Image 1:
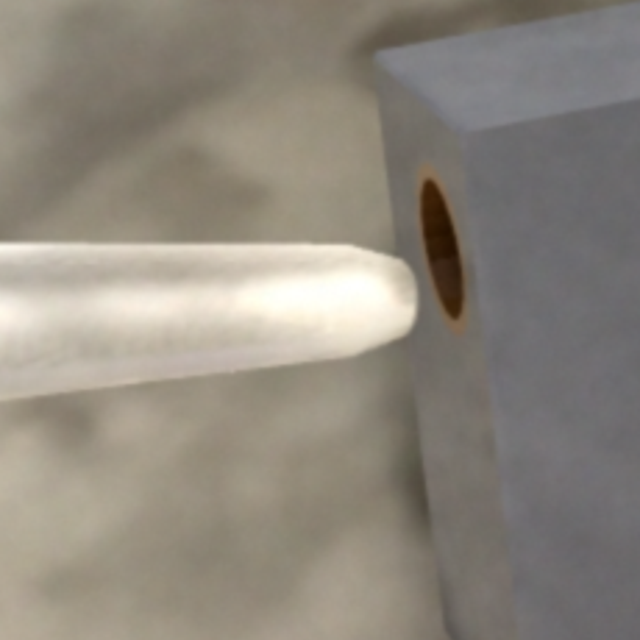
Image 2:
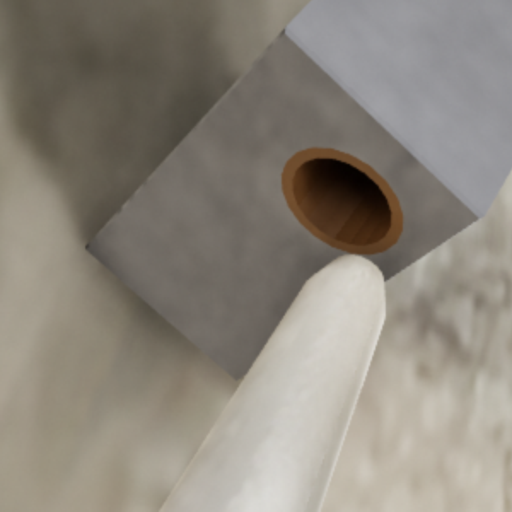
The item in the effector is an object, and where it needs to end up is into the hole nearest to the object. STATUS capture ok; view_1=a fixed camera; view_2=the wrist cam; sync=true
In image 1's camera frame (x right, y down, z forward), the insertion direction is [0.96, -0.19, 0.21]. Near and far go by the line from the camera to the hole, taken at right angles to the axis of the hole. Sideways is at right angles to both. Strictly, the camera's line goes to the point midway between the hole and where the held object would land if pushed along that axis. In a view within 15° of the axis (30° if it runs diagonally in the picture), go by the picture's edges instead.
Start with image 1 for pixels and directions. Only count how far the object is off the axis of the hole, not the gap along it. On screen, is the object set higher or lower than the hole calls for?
lower

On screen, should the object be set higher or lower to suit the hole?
higher

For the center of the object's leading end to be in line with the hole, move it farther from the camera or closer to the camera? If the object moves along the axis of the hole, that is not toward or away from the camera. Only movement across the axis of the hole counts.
Farther

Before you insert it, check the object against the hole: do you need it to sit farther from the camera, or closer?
Farther

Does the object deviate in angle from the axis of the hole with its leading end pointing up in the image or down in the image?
Down

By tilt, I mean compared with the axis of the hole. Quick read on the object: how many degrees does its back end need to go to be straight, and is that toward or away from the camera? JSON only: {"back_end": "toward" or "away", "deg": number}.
{"back_end": "away", "deg": 6}

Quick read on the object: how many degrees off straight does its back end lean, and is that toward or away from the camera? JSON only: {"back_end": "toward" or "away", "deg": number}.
{"back_end": "toward", "deg": 6}
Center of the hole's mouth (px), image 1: x=441, y=249
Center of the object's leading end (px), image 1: x=408, y=297
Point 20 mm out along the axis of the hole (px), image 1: x=212, y=295
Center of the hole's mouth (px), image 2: x=341, y=202
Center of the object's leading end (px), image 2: x=358, y=274
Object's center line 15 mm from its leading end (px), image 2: x=313, y=367
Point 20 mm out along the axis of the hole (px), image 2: x=250, y=326
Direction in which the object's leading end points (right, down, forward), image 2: [0.27, -0.56, 0.78]
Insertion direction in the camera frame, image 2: [0.41, -0.61, 0.68]
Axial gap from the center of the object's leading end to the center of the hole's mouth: 4.8 mm
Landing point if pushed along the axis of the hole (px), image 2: x=377, y=246
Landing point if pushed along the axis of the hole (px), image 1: x=464, y=285

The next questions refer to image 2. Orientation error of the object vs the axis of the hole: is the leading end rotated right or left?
Left

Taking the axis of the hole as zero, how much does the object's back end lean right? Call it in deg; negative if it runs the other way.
5

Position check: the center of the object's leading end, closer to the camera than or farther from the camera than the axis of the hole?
Farther

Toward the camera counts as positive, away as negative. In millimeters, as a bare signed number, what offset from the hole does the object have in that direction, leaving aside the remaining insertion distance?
-2.6
